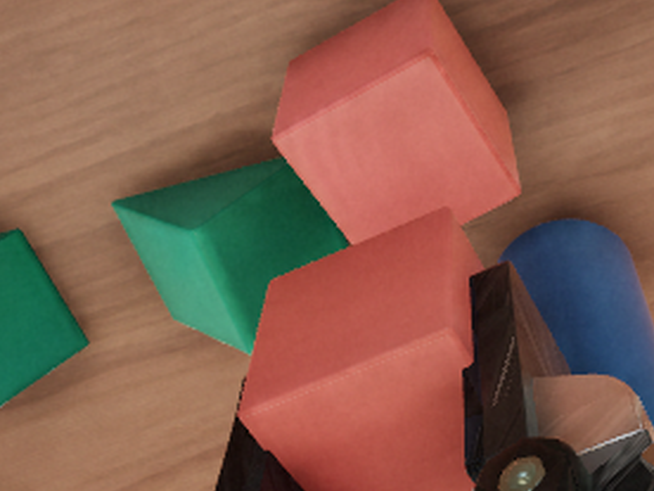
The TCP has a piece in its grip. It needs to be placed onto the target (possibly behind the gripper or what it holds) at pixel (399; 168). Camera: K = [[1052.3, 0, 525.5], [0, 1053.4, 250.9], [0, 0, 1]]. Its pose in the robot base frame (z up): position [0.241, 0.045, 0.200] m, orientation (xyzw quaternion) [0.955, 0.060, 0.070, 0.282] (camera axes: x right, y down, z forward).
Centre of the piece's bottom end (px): (404, 317)
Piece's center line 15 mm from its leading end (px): (403, 383)
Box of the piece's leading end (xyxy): [265, 201, 533, 420]
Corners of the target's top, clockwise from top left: (266, 139), (430, 47), (524, 195), (372, 274)
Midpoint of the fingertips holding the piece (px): (410, 364)
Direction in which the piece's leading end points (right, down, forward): [-0.09, -0.54, 0.84]
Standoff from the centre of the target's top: 24 mm
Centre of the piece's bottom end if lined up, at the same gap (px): (399, 249)
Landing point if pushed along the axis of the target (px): (404, 231)
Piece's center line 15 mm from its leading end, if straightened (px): (405, 384)
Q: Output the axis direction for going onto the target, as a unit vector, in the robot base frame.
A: [0.00, 0.00, -1.00]
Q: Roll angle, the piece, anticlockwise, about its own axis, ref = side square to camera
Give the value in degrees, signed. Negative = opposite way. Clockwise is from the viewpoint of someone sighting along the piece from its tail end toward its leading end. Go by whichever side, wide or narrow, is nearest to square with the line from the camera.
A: 27
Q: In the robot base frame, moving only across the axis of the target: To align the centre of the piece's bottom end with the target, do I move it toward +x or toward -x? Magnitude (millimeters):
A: 2 mm -x
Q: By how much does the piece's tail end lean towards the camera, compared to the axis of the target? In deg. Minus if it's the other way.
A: 1
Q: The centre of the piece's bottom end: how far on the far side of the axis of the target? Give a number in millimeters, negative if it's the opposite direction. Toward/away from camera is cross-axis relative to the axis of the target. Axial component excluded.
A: 12
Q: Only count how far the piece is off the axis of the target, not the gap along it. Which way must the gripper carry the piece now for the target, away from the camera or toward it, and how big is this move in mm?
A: Toward the camera, 12 mm.
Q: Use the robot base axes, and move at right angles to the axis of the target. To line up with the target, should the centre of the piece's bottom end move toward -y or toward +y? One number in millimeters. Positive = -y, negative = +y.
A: -12
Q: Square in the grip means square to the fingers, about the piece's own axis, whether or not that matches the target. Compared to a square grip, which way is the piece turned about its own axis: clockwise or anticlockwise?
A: Clockwise
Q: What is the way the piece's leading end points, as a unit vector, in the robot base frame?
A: [0.01, -0.01, -1.00]
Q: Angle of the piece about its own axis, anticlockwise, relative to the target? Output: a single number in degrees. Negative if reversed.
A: -5
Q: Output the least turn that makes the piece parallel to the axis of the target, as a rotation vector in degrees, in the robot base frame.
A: [1, 1, 0]
